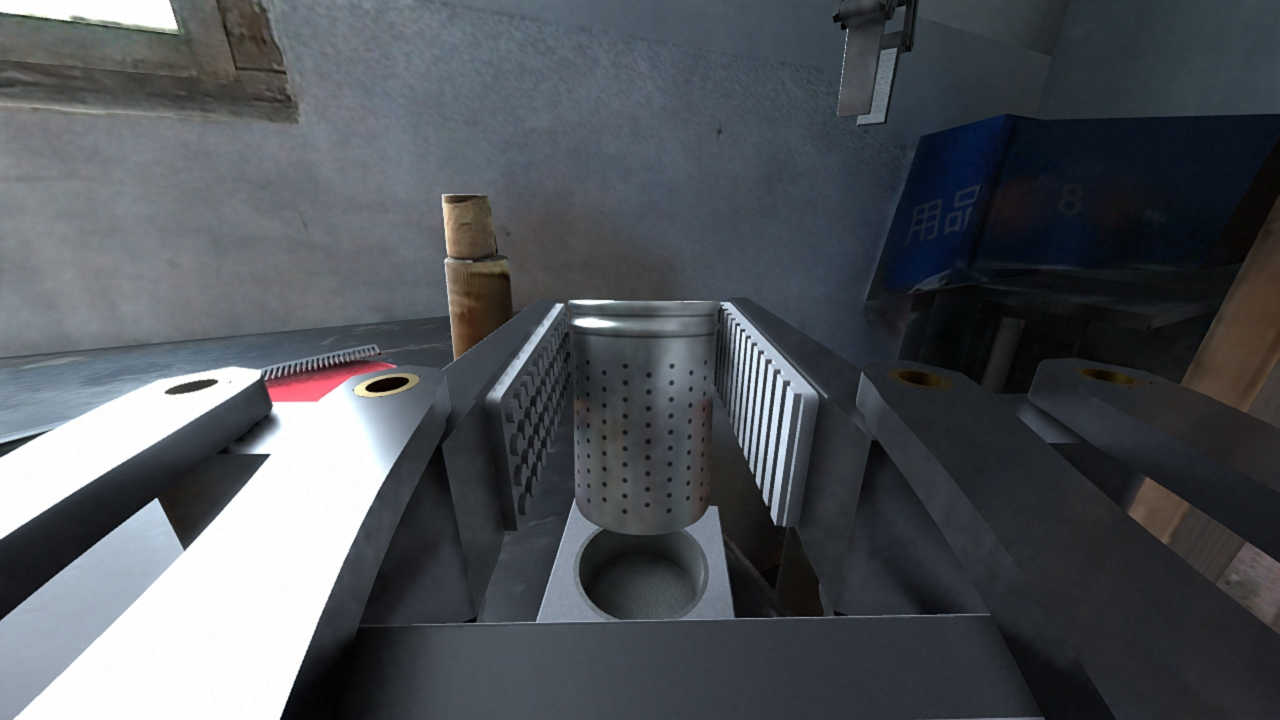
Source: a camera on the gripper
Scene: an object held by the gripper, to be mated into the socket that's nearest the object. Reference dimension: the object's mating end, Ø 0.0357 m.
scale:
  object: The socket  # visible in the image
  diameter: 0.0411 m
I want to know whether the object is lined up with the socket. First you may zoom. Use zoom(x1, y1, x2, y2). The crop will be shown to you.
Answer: zoom(320, 140, 900, 720)
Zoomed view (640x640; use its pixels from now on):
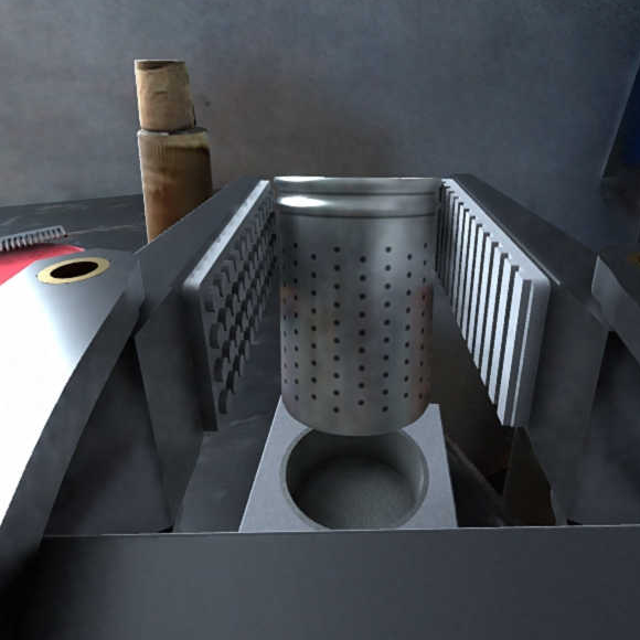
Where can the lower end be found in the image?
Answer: (355, 399)
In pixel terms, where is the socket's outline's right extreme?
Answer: (422, 469)
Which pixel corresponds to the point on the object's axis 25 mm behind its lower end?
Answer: (356, 300)
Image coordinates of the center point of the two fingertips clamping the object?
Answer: (356, 226)
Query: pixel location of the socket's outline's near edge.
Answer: (353, 533)
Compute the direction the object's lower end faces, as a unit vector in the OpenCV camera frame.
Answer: [-0.01, 0.99, 0.14]
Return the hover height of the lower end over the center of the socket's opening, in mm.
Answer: 37 mm
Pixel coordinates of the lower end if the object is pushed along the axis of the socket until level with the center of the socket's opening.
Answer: (353, 507)
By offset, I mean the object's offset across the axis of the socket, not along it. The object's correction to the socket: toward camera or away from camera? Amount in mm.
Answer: Away from camera, 13 mm.
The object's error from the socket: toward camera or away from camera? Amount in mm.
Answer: Toward camera, 13 mm.
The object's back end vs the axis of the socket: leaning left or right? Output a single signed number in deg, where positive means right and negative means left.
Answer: -1
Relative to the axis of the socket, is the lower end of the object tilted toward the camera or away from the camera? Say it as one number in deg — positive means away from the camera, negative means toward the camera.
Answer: -14
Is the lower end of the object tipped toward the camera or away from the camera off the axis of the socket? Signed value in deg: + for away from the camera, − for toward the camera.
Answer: -14
